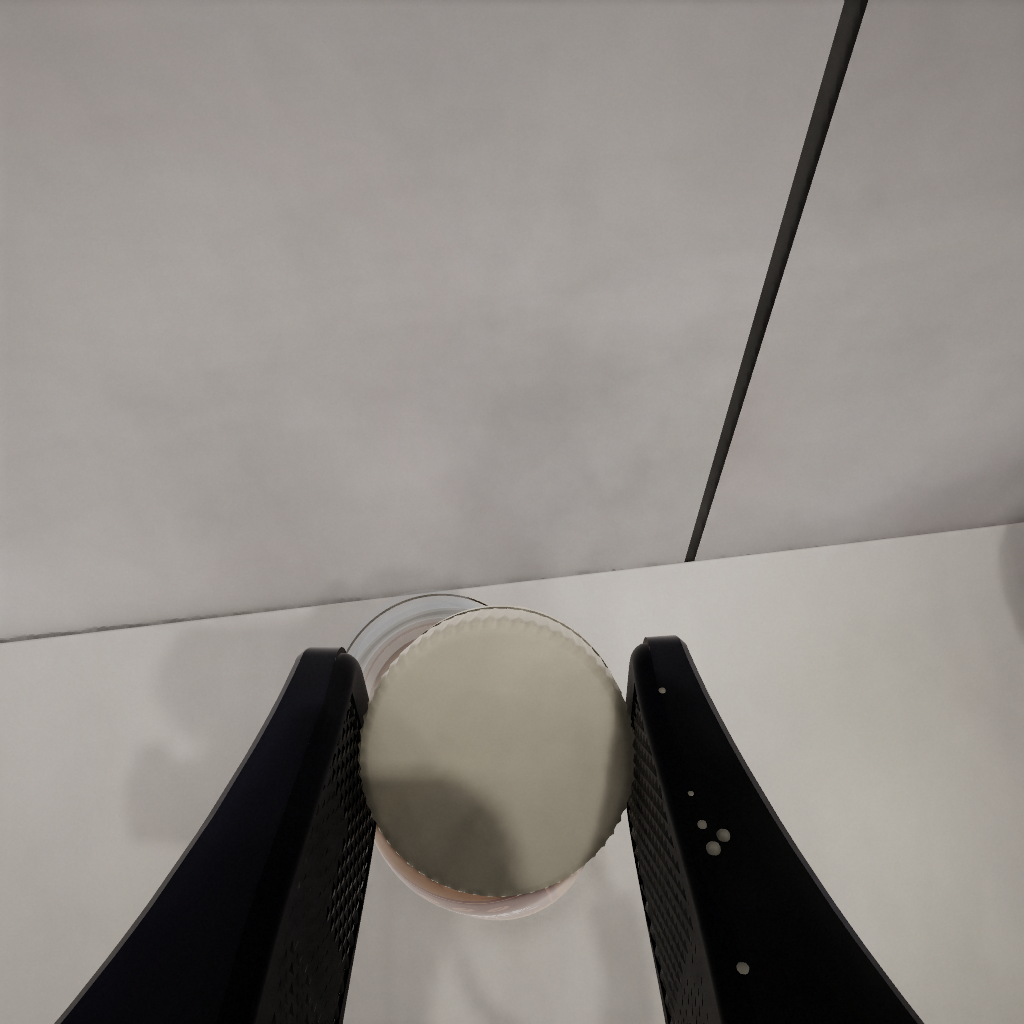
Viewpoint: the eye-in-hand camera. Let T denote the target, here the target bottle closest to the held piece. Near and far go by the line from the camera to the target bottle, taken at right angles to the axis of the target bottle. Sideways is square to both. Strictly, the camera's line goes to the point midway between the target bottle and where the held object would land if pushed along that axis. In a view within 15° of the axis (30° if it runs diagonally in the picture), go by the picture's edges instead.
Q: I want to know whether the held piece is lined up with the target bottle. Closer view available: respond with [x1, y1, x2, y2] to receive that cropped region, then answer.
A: [300, 480, 840, 1020]
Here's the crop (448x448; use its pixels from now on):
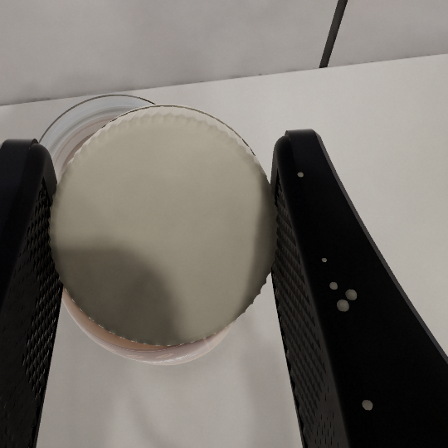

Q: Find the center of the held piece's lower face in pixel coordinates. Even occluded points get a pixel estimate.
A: [166, 205]

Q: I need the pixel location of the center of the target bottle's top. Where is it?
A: [103, 157]

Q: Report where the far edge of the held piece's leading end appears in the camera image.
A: [120, 114]

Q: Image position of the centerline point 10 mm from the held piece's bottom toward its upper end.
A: [164, 220]

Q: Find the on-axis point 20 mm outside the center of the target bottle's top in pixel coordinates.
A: [83, 117]

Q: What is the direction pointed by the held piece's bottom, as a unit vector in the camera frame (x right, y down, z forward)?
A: [0.02, 0.04, 1.00]

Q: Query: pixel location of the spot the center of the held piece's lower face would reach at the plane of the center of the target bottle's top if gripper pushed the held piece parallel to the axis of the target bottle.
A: [170, 218]

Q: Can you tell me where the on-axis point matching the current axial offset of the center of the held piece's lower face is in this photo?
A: [95, 140]

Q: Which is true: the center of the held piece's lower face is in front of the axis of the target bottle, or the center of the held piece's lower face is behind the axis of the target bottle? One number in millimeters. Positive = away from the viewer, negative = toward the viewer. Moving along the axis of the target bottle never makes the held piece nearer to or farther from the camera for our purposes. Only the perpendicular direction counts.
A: -15

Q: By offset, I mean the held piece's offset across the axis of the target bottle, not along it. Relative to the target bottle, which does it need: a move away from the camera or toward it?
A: away

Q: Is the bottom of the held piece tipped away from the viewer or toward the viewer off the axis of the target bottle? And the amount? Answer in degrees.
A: 24° away

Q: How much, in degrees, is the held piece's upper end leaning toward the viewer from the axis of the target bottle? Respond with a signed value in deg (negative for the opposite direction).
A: 24

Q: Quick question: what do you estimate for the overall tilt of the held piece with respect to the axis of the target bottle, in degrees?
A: 25
